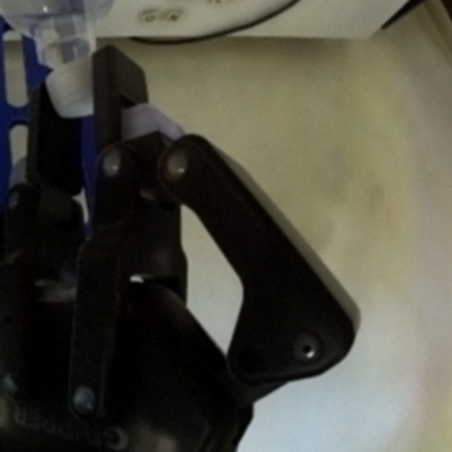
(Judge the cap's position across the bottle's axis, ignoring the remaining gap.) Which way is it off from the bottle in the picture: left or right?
Right
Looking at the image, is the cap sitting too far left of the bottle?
No
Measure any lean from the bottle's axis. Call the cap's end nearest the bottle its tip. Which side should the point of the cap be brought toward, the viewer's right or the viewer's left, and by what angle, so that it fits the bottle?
The viewer's right, 6.1°
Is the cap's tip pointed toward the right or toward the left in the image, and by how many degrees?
Toward the left, 6.1°
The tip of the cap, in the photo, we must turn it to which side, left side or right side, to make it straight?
right
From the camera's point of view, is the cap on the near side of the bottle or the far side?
The far side.
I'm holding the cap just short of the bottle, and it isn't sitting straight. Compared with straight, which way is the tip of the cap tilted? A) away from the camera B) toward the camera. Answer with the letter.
B
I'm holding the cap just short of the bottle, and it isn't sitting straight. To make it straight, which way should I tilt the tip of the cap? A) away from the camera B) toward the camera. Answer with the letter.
A
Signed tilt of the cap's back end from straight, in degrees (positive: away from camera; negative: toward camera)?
+8.5°
